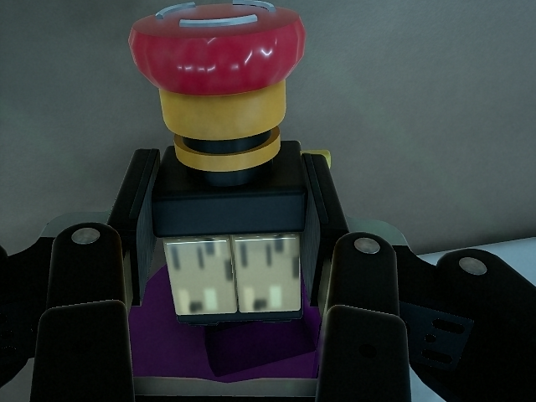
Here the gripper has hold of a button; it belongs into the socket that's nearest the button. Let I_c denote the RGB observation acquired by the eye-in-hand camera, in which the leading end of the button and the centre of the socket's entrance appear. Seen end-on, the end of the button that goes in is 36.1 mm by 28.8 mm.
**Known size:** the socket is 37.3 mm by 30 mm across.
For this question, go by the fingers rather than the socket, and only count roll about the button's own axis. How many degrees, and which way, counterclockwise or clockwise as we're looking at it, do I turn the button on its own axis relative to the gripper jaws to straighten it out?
2.6 degrees counterclockwise
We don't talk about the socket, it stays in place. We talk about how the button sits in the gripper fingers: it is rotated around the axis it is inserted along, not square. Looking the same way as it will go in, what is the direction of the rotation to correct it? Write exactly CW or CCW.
CCW
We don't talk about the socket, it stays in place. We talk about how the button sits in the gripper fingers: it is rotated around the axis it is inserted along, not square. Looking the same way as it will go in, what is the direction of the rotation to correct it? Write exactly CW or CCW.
CCW
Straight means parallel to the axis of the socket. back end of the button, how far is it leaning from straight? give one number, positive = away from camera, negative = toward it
+8.6°
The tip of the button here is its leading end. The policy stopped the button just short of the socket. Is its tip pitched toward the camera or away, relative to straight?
Its tip is pitched toward the camera.
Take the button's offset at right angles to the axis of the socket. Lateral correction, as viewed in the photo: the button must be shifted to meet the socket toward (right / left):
Right
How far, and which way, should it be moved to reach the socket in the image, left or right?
5 mm right
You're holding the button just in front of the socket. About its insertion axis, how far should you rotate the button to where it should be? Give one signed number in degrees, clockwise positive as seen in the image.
-14.8°
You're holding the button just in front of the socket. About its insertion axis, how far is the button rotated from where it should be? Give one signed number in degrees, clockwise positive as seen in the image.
+14.8°
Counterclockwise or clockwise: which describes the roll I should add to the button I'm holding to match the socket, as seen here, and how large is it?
Counterclockwise, 14.8°.
